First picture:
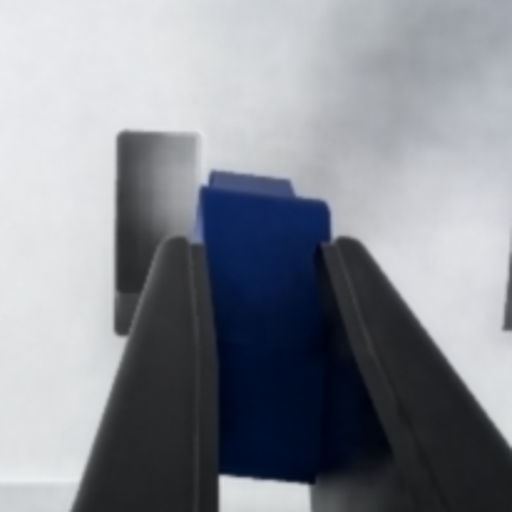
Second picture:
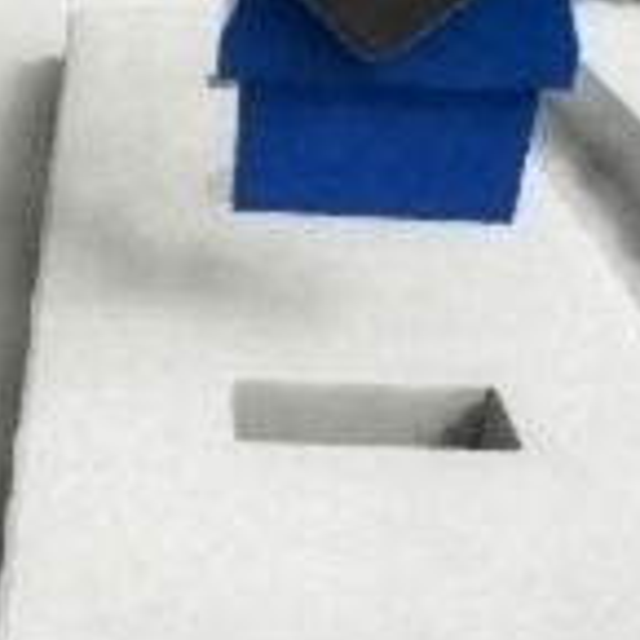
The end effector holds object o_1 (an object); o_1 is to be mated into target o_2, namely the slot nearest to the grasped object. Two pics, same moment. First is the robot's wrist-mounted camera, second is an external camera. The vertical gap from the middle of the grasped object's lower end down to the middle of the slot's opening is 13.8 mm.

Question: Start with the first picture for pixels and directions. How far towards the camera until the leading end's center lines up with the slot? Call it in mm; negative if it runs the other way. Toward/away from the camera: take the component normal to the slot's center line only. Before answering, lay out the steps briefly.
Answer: The first picture: leading end at (233, 280), slot at (158, 236)
The second picture: leading end at (367, 196), slot at (369, 411)
Let g be the gap along the axis, d the offset away from the first picture's camera, and s the offset to the right in the first picture
s ≈ 5.9 mm
In the first picture it looks 4.0 mm out along the axis: 0.35 g + 0.94 d - 0.06 s = 4.0
In the second picture it looks 14.3 mm out along the axis: 0.81 g + 0.24 d + 0.53 s = 14.3
Solving: g = 14.0 mm, d = -0.6 mm
Final answer: -0.6

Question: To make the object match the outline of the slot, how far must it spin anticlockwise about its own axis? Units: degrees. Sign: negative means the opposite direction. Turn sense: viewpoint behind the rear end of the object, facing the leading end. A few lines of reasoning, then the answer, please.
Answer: Across its leading end, its midline runs from (194, 276) to (273, 285)
Matched to the slot, that would run from (193, 280) to (273, 281)
So it's rolled about 7° clockwise
Final answer: 7

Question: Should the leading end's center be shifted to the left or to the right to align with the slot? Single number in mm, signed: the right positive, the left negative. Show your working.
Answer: Leading end at (233, 280), slot at (158, 236)
Gap along the axis ≈ 13.8 mm
Pushed straight in, it lands at (223, 223)
Its miss has a component of 66.5 px to the right
Scale that way ≈ 11.2 px/mm
Offset = 66.5 / 11.2 = 5.9 mm
Final answer: -5.9

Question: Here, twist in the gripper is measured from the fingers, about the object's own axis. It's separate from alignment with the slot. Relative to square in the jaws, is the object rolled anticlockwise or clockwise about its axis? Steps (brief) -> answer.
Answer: Across its leading end, its midline runs from (194, 276) to (273, 285)
Square in the fingers, that would run from (193, 280) to (273, 281)
So it's rolled about 7° clockwise
Final answer: Clockwise

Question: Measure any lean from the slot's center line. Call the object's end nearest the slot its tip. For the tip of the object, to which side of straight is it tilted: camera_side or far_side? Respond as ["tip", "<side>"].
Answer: ["tip", "far_side"]

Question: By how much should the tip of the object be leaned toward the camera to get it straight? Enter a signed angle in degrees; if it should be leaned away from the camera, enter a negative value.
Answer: 2°
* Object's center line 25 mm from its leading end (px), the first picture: (259, 406)
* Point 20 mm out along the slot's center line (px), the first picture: (163, 325)
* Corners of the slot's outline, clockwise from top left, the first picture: (116, 130), (203, 131), (197, 336), (114, 336)
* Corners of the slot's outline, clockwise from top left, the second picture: (226, 375), (494, 384), (524, 449), (234, 440)
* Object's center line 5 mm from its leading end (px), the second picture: (376, 126)
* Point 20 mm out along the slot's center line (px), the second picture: (422, 147)
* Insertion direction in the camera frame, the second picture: [-0.02, 0.83, 0.56]
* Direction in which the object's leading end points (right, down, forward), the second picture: [0.02, 0.83, 0.56]
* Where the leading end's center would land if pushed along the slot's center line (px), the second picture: (337, 363)

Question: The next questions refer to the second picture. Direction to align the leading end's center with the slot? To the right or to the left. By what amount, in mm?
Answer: Right, 2.8 mm
